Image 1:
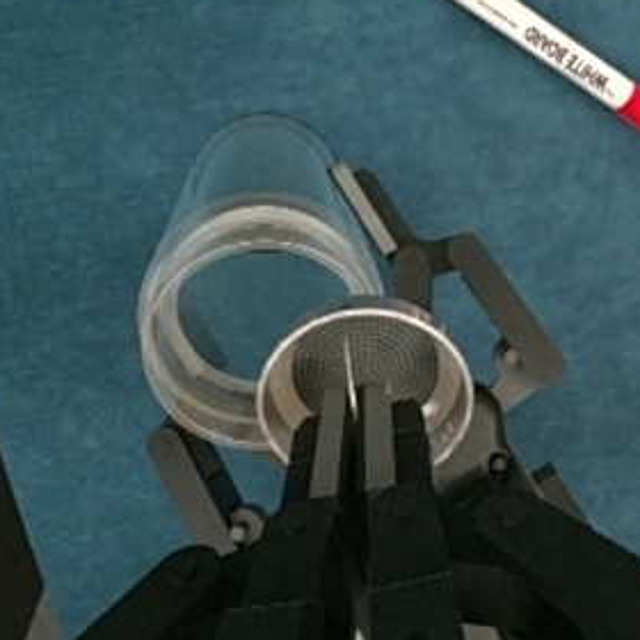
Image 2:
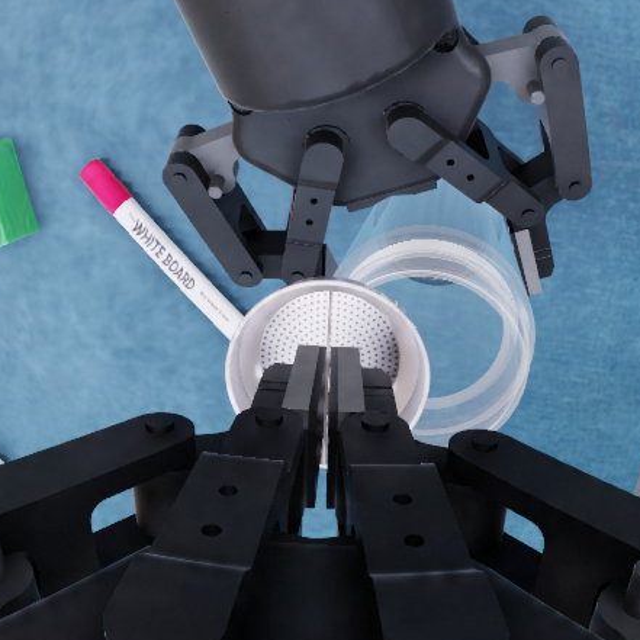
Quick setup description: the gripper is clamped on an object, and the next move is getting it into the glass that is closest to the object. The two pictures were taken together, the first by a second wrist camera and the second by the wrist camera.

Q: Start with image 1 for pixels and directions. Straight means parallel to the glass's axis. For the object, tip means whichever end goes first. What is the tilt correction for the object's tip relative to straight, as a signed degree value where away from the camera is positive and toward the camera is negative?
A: +6°
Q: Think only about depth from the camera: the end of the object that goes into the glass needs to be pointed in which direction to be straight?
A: Away from the camera
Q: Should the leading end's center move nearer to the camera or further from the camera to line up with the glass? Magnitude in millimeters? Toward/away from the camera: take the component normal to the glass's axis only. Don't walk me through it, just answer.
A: Nearer, 3.9 mm
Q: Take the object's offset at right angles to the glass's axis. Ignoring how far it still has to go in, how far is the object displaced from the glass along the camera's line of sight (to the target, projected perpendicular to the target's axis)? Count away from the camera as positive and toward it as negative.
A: +3.9 mm
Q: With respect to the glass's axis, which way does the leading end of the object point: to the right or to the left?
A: Right
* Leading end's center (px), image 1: (365, 369)
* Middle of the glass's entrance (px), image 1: (264, 349)
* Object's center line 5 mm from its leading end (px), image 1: (365, 381)
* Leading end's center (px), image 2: (329, 358)
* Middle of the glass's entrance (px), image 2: (421, 369)
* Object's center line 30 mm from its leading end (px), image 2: (323, 406)
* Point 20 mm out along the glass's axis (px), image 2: (416, 402)
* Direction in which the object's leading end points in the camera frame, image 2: [-0.05, -0.16, 0.99]
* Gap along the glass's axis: 12.9 mm
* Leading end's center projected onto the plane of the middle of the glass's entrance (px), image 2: (337, 340)
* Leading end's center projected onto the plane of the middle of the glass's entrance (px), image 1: (359, 347)
